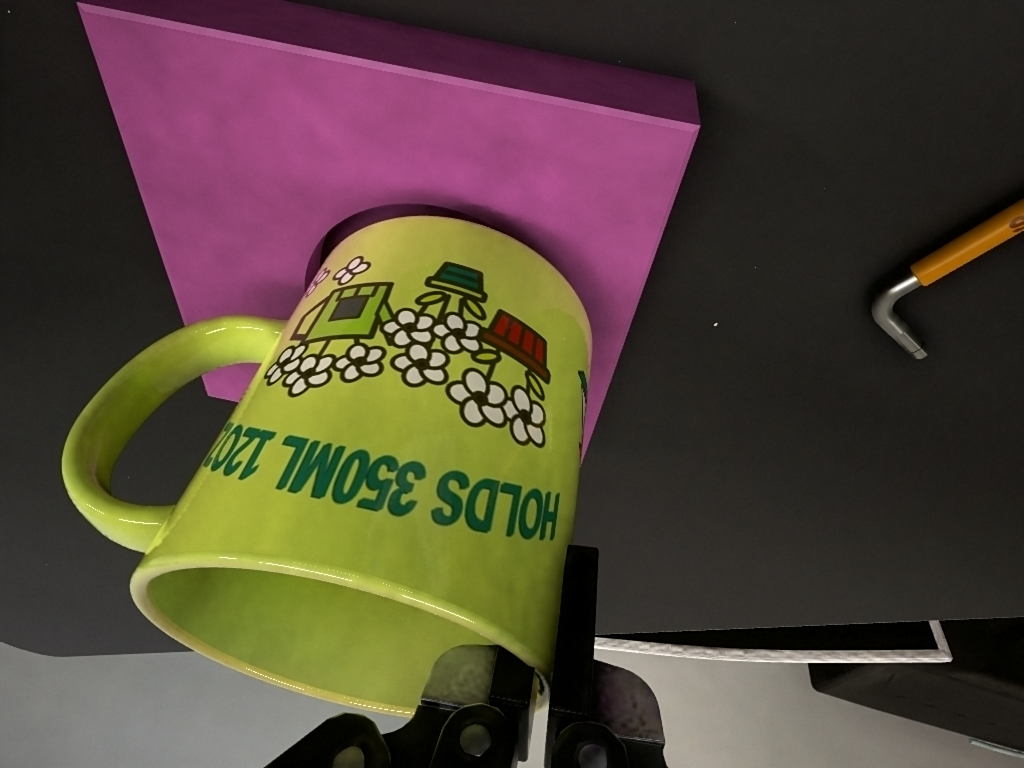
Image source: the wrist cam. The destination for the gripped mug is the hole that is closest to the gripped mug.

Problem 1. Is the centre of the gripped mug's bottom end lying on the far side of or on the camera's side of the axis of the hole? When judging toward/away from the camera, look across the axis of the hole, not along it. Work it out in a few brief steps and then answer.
Leading end at (453, 332), hole at (434, 325)
Gap along the axis ≈ 8.3 mm
Pushed straight in, it lands at (459, 315)
Its miss has a component of 18.5 px towards the camera
Scale that way ≈ 2.36 px/mm
Offset = 18.5 / 2.36 = 7.8 mm
=> camera's side
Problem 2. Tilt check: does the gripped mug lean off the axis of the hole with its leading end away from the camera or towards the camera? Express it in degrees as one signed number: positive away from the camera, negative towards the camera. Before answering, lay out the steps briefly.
If it were straight, the gripped mug would be seen about 43° from end-on
It's seen about 46° from end-on
Its back end leans 46 - 43 = 3° away from the camera, so its leading end points towards the camera
=> -3
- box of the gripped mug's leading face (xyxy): [318, 213, 591, 418]
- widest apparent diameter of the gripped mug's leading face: 281 px
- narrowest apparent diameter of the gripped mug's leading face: 195 px
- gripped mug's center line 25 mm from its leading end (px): (433, 394)
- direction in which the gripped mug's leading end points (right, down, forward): [0.17, -0.74, 0.65]
